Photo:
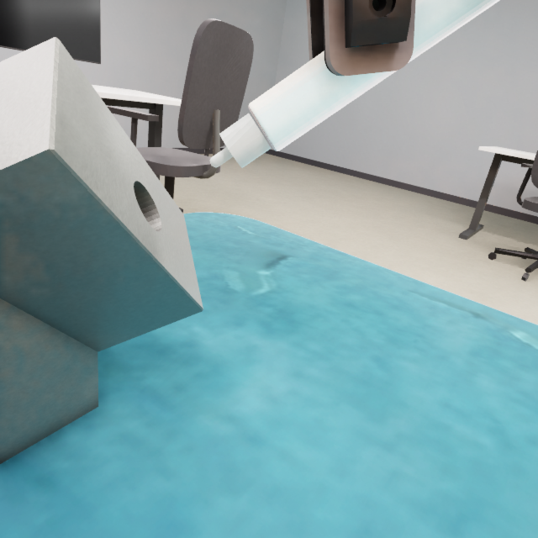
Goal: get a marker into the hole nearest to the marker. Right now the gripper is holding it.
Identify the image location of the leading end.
(211, 164)
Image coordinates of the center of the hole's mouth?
(148, 206)
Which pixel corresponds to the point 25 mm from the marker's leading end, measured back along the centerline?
(278, 117)
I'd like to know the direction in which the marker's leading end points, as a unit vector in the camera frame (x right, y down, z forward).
[-0.84, 0.53, 0.15]
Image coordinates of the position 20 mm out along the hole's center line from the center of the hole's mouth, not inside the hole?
(205, 182)
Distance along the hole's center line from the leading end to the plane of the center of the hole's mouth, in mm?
24.1 mm
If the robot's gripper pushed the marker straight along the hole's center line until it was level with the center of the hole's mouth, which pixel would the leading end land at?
(140, 194)
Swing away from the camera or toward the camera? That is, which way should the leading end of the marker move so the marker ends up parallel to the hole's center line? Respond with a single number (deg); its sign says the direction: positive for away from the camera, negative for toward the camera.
-1.5
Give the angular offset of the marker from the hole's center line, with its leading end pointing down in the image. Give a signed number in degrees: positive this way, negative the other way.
11.5
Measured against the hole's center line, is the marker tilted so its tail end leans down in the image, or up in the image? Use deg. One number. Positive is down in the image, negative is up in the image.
-11.5
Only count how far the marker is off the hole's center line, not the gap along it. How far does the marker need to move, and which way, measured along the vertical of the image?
4.4 mm toward the bottom
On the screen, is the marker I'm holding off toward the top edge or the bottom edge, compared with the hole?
top
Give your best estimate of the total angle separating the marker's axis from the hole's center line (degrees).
11.6
